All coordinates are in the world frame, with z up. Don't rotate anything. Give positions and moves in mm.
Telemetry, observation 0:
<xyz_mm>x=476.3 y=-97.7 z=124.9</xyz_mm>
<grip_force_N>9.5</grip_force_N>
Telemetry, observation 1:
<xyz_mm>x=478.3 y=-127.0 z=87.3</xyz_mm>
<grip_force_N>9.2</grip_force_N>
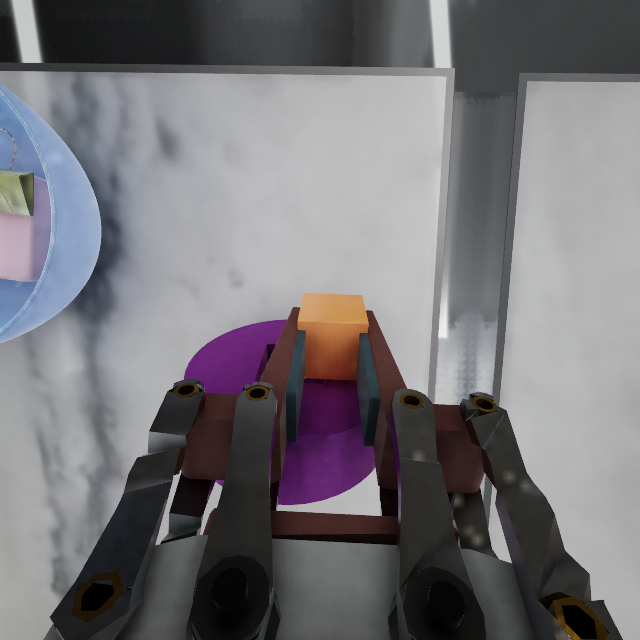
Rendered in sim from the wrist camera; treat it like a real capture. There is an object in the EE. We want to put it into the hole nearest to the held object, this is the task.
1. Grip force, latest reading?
9.2 N
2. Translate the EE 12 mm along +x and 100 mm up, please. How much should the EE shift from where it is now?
x=12.0 y=0.0 z=100.0
